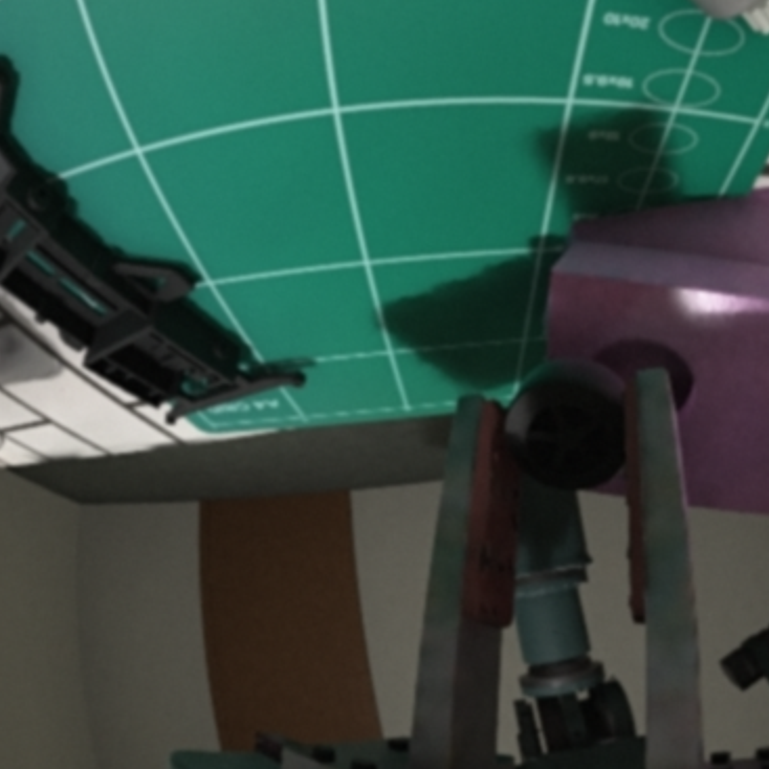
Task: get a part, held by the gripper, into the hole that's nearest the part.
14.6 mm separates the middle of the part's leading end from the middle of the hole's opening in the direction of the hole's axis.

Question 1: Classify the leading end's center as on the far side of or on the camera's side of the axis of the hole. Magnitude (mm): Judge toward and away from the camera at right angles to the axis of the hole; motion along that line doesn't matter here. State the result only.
camera's side, 0.6 mm

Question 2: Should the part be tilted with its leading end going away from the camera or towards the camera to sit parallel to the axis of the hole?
towards

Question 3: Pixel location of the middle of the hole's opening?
(636,392)

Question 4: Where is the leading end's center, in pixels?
(575,412)

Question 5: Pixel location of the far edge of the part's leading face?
(565,460)

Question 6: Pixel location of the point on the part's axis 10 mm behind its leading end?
(567,437)

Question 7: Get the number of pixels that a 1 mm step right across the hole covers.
4.4

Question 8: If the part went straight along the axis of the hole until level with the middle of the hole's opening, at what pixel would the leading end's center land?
(587,378)
